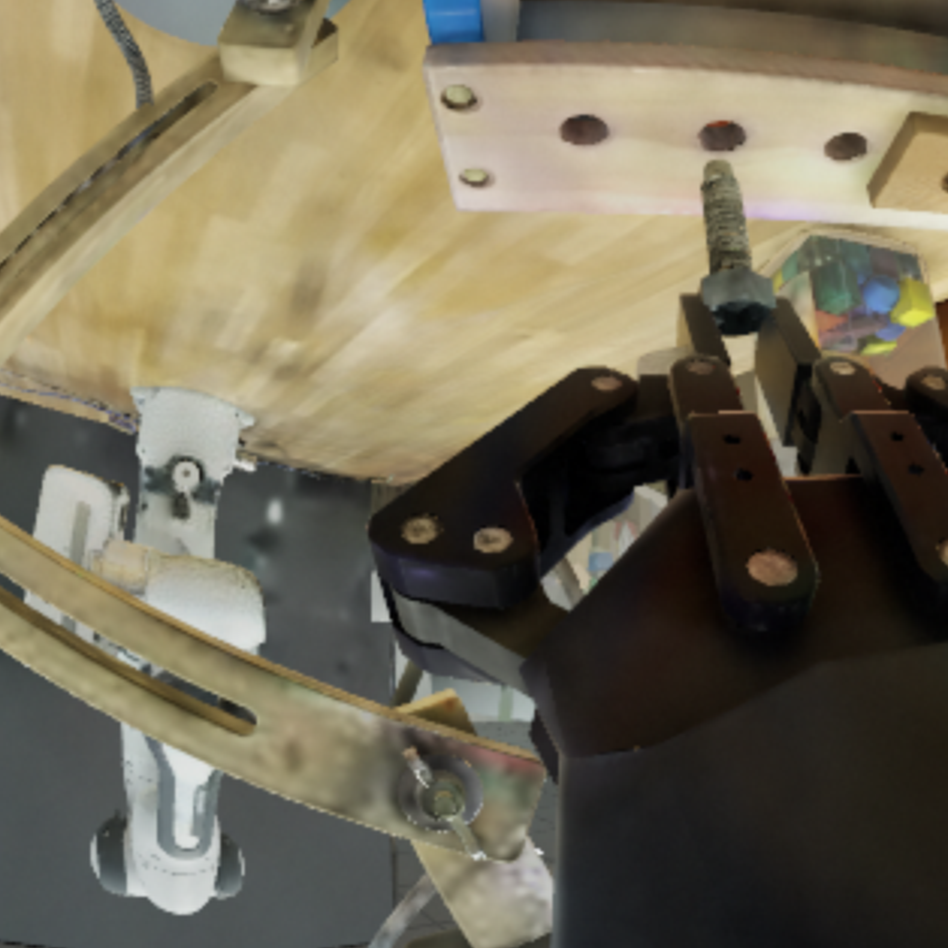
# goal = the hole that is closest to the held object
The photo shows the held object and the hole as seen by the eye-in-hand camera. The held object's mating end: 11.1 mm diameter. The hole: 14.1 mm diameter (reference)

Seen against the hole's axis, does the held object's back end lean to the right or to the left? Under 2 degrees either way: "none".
none

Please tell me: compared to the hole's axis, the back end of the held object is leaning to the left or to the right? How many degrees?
Right, 1 degree

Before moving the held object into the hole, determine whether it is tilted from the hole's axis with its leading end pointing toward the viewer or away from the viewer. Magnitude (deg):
Away, 5 degrees

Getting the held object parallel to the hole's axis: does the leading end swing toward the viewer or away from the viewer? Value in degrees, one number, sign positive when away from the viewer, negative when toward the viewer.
-5
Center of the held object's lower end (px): (717, 167)
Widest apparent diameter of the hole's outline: 47 px
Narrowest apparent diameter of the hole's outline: 30 px
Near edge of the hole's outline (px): (719, 121)
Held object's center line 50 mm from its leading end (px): (736, 316)
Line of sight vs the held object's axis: 48 degrees
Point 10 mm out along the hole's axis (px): (724, 163)
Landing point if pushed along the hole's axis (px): (713, 138)
